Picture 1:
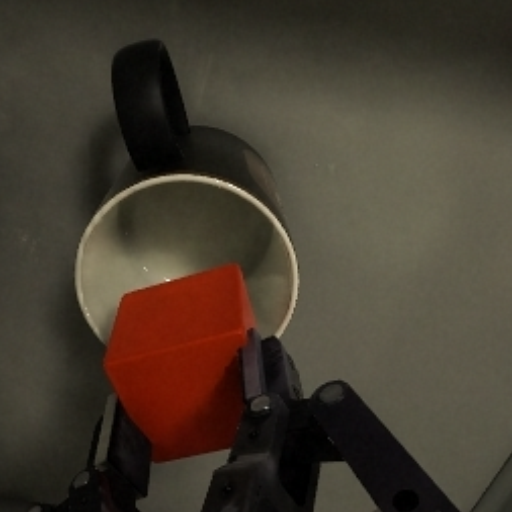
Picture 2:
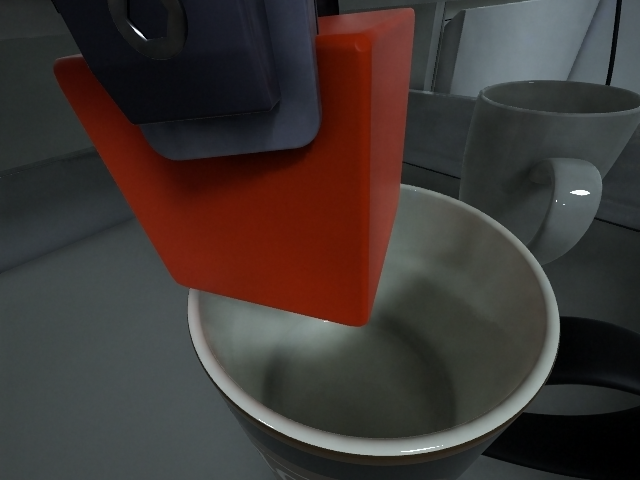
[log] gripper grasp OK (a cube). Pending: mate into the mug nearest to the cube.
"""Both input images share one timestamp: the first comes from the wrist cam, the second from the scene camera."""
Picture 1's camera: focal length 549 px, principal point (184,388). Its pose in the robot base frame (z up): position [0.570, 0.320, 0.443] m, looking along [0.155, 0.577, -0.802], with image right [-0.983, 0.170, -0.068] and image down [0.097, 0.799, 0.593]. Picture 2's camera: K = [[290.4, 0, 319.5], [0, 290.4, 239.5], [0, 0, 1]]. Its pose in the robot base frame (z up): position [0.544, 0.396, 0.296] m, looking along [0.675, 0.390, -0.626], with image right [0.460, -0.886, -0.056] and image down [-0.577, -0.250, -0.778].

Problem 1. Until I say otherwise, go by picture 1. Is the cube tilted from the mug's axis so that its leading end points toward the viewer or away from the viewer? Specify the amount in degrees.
1 deg toward
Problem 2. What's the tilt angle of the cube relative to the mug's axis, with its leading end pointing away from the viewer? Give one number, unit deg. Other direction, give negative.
-1
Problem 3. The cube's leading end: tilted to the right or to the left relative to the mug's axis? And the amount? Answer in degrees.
2 deg left
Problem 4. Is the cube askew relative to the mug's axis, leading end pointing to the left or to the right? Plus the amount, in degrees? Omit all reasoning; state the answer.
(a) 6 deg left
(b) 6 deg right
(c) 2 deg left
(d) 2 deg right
c
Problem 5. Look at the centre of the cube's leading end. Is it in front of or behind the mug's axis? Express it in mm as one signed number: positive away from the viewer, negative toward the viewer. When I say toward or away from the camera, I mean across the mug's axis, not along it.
16.3
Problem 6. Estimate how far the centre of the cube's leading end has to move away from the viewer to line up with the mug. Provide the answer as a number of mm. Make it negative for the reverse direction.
-16.3
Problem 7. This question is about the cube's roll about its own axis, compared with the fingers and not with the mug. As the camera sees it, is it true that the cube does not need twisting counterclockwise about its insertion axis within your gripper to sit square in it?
No
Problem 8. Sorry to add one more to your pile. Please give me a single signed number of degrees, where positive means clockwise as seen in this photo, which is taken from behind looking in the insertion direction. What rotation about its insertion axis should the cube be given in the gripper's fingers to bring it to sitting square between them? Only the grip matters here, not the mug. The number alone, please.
-14
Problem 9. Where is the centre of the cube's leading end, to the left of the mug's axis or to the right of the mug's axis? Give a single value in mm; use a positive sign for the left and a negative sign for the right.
-6.8
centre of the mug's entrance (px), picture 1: (185,290)
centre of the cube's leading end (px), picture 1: (197,329)
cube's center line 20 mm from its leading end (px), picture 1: (196,356)
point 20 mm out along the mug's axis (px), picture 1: (181,314)
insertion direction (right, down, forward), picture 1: [0.07, -0.59, 0.80]
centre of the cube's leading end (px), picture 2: (299,240)
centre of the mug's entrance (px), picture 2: (359,256)
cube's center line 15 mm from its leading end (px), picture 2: (291,195)
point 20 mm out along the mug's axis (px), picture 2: (361,192)
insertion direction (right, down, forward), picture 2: [0.06, 0.78, 0.63]
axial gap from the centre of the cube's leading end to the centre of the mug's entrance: 1.7 mm
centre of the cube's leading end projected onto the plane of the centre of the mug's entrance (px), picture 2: (299,245)
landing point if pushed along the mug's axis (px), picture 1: (197,327)
